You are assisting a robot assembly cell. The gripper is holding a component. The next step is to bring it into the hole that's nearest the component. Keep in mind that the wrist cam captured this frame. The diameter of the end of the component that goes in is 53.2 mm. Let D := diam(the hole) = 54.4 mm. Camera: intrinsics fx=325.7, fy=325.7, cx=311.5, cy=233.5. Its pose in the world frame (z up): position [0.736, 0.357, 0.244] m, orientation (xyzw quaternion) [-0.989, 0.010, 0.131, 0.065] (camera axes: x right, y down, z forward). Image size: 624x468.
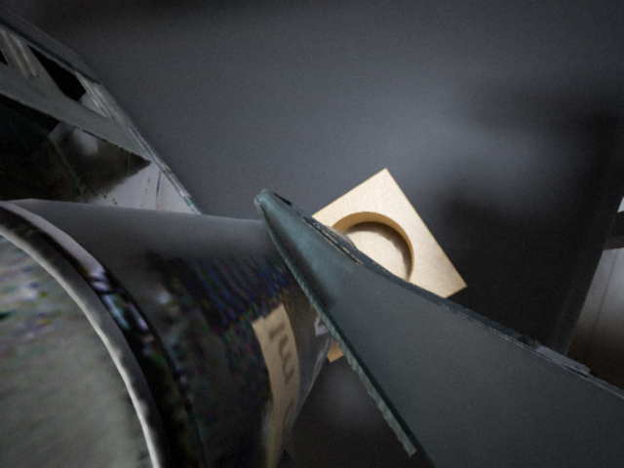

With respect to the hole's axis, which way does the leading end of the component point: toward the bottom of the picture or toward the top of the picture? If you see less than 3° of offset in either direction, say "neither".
up

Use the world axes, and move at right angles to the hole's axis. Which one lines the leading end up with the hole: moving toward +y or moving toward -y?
+y

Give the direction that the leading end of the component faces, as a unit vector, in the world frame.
[-0.04, 0.14, -0.99]

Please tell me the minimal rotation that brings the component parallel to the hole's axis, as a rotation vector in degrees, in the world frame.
[-8, -2, 0]

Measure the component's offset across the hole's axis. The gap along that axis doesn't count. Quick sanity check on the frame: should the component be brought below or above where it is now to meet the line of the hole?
Above

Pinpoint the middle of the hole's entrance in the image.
[365, 258]

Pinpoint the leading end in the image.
[317, 270]

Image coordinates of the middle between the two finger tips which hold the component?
[208, 281]

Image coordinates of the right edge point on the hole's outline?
[414, 257]

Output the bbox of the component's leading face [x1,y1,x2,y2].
[274, 224, 363, 317]

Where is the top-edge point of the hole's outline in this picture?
[364, 211]

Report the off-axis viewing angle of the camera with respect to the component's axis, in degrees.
14

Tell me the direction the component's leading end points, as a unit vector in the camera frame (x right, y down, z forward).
[0.22, -0.01, 0.97]

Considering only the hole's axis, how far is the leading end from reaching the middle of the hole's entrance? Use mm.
Unclear from nearly end-on: roughly 0 to 19 mm. A side view would help.

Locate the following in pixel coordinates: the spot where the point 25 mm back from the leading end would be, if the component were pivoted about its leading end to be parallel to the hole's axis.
[305, 269]

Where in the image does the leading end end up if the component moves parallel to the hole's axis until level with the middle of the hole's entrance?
[320, 271]
